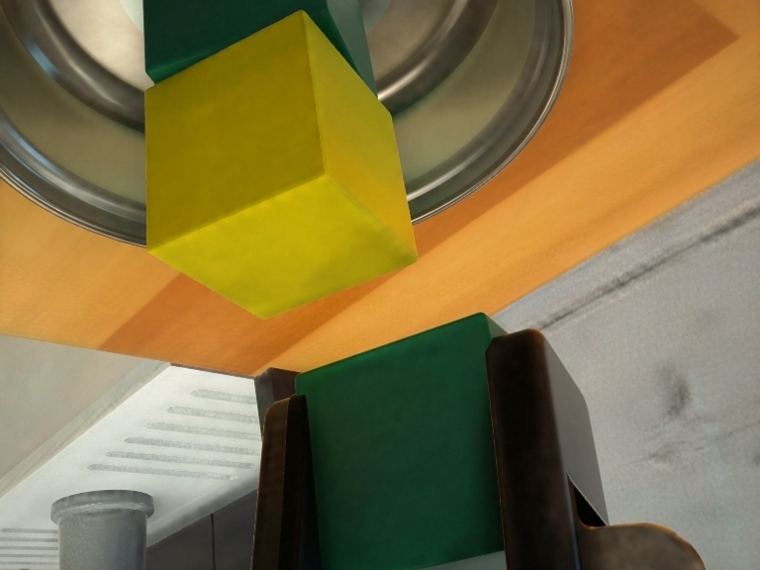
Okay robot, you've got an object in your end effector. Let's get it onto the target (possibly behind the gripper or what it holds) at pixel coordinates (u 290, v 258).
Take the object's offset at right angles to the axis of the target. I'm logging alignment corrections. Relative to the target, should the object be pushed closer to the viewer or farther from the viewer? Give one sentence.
It should be pushed closer to the viewer.

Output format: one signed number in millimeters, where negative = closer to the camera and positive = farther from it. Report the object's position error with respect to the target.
9.6

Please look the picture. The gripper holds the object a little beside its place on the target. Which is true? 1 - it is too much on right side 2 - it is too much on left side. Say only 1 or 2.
1
